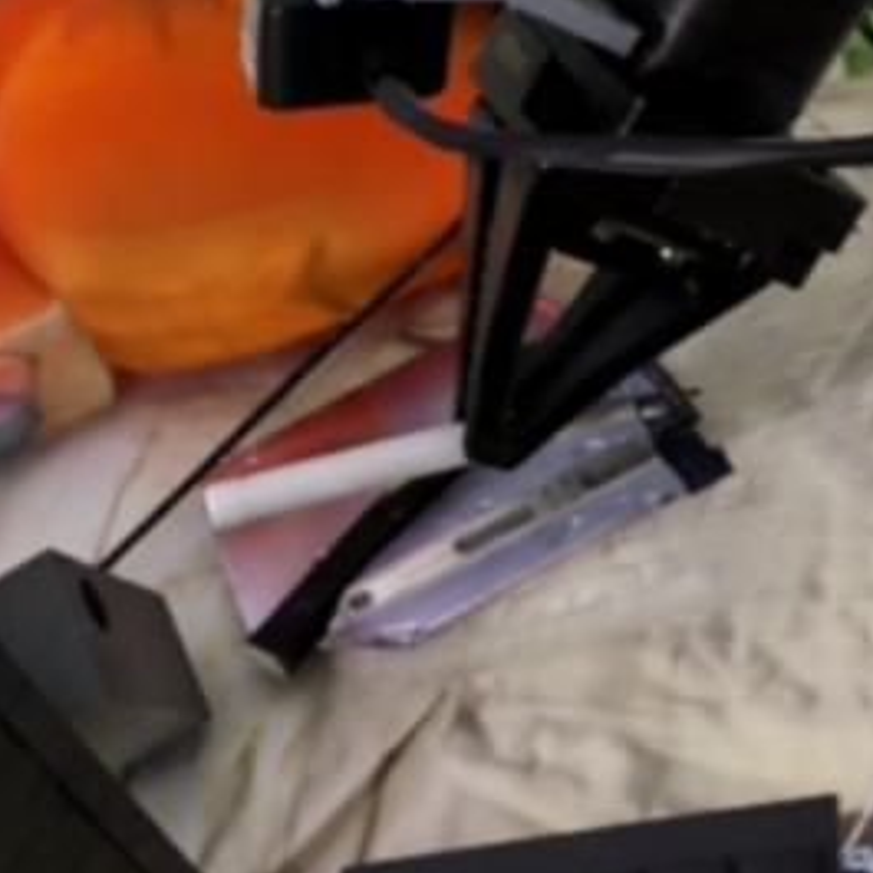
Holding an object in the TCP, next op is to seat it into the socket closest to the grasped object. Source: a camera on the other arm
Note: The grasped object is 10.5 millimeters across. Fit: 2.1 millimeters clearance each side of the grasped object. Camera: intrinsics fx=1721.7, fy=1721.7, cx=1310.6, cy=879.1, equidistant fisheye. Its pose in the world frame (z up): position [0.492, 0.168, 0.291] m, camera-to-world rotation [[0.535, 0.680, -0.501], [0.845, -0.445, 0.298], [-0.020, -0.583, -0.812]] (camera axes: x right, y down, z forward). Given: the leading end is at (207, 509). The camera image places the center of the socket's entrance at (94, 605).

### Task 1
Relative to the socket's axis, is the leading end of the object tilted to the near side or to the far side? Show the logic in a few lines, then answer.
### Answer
If it were straight, the object would be seen about 80° from end-on
It's seen about 90° from end-on
Its back end leans 90 - 80 = 10° to the far side, so its leading end points to the near side
Final answer: near side
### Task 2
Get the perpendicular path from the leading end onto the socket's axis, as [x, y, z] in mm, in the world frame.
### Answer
[2.6, 0.0, -6.5]
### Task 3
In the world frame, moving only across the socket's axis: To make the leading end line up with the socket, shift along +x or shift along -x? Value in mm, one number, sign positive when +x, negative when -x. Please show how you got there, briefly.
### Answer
Move toward the bottom of the picture ≈ 6.9 mm, along [0.52, 0.00, -0.85]
Move to the far side ≈ 1.2 mm, along [-0.85, 0.00, -0.52]
x: 6.9 × 0.52 + 1.2 × -0.85 = 2.6 mm
Final answer: 2.6
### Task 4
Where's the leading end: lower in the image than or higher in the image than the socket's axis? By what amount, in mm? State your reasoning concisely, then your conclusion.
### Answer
Leading end at (207, 509), socket at (94, 605)
Gap along the axis ≈ 35.6 mm
Pushed straight in, it lands at (81, 579)
Its miss has a component of 28.9 px toward the top of the picture
Scale that way ≈ 4.16 px/mm
Offset = 28.9 / 4.16 = 6.9 mm
Final answer: higher, 6.9 mm
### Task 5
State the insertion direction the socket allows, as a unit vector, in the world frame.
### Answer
[0.00, -1.00, 0.00]
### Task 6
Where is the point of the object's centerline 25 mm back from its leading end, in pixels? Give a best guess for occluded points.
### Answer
(306, 483)
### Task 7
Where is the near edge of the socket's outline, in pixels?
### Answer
(88, 609)
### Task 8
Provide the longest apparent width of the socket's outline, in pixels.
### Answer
61 px
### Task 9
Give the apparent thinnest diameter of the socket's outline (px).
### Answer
15 px
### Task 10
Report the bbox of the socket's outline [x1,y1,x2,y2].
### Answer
[80, 577, 109, 633]
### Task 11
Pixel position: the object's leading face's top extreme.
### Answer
(203, 488)
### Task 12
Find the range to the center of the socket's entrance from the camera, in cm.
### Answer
43.7 cm
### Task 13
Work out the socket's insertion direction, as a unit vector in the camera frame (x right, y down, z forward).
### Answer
[-0.84, 0.44, -0.30]
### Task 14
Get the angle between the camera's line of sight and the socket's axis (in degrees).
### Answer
75°
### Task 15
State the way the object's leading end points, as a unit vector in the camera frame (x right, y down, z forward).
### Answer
[-0.79, 0.29, -0.54]
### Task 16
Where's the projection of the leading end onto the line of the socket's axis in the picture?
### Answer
(220, 535)
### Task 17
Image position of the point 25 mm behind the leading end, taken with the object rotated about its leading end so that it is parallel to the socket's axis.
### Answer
(299, 461)
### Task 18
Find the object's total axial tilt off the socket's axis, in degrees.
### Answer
16°
